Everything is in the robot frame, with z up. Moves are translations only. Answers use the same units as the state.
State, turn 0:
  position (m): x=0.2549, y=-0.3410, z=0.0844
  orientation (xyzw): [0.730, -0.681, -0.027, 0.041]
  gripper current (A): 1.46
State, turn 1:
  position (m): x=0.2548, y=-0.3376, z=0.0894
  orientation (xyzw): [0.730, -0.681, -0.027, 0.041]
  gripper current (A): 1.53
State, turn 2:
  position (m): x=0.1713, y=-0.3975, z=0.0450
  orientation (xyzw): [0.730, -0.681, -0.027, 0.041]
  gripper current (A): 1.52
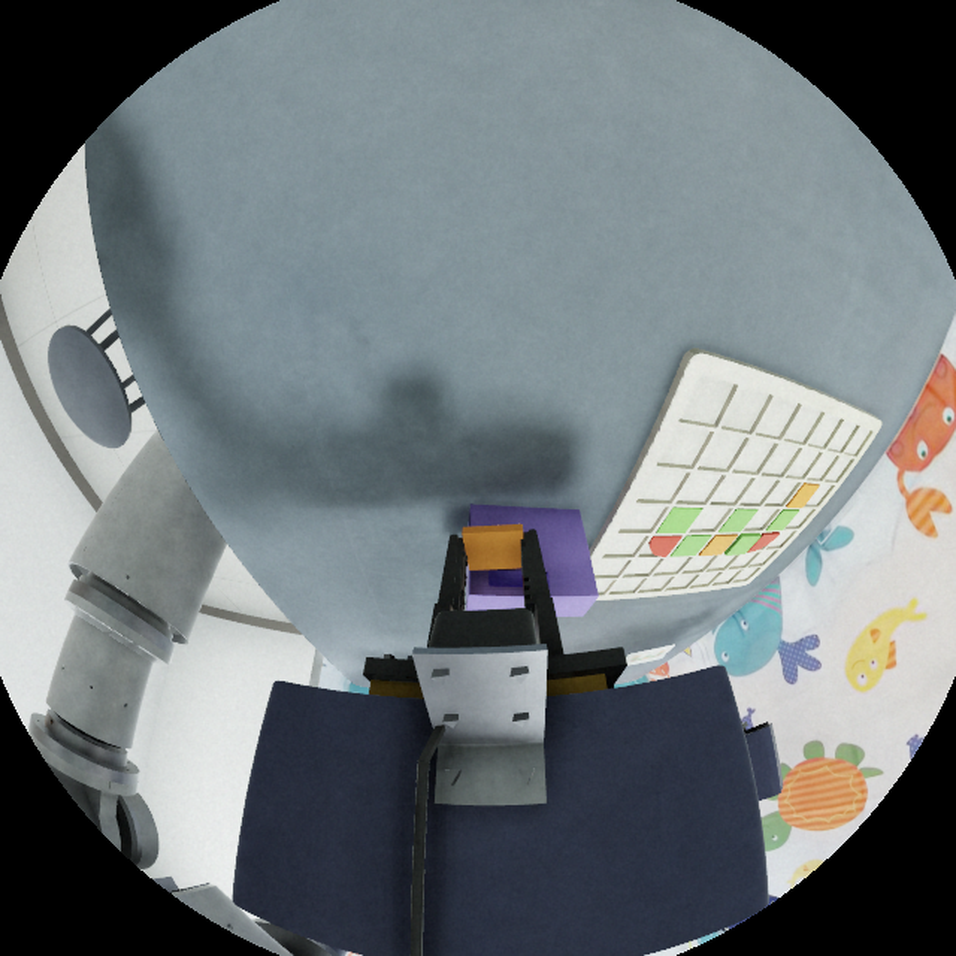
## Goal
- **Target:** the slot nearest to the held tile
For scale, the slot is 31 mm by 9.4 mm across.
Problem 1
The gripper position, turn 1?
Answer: x=0.2548, y=-0.3376, z=0.0894
